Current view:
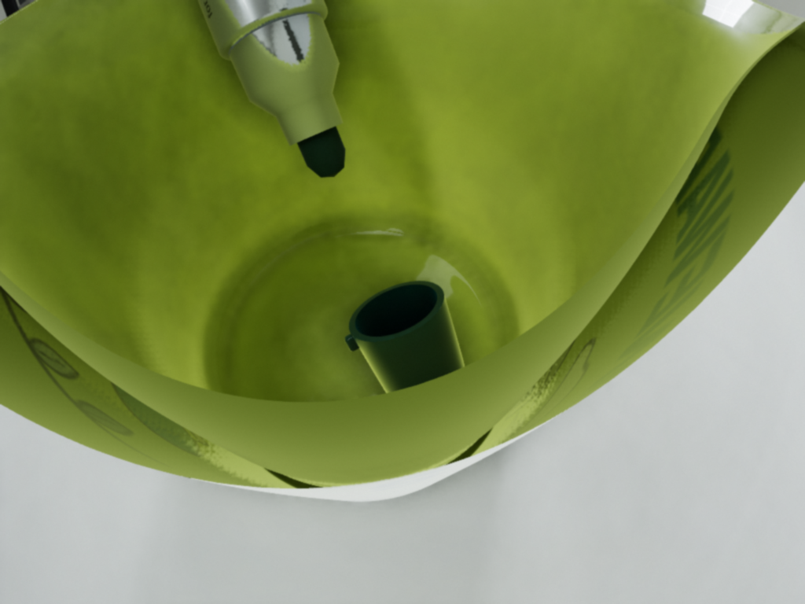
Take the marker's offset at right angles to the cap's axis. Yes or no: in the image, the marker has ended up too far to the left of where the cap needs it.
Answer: Yes

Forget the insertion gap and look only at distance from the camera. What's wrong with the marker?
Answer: Too far from the camera.

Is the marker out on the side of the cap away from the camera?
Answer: Yes
